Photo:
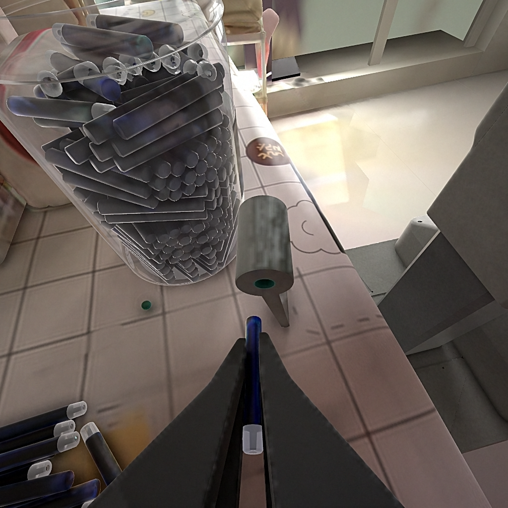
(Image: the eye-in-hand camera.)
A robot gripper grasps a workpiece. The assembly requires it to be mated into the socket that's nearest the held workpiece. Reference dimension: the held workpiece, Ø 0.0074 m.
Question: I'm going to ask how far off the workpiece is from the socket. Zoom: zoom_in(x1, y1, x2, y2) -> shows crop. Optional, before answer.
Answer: zoom_in(180, 250, 350, 420)
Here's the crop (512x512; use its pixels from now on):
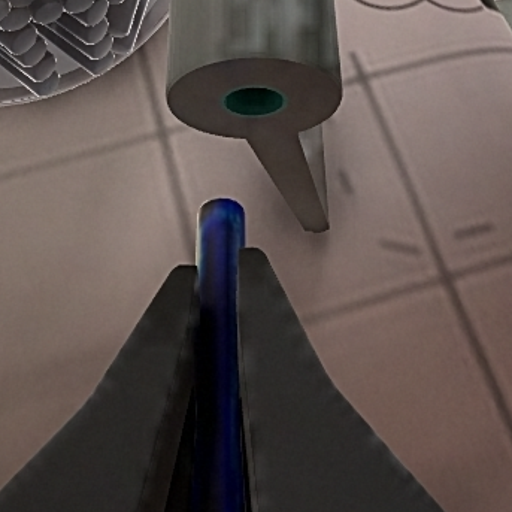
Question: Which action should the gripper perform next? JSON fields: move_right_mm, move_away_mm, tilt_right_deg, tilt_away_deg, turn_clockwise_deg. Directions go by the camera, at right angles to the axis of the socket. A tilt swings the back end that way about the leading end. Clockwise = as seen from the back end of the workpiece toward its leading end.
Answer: {"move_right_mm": 5.2, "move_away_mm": -13.6, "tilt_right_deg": 0, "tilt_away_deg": 14, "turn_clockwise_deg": 0}
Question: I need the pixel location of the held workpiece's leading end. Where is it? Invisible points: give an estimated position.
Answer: [221, 209]
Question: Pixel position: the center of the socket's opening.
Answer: [253, 101]
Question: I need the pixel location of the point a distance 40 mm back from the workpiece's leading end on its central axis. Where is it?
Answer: [220, 495]
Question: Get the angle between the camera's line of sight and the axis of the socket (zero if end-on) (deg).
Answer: 62 degrees
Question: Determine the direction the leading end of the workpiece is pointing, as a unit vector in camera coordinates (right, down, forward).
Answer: [0.00, -0.66, 0.75]
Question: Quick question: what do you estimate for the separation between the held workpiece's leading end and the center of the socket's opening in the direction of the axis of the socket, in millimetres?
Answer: 11.7 mm
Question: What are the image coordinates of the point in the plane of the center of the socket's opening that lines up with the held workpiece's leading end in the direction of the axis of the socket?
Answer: [221, 140]
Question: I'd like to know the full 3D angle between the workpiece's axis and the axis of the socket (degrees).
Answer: 14 degrees
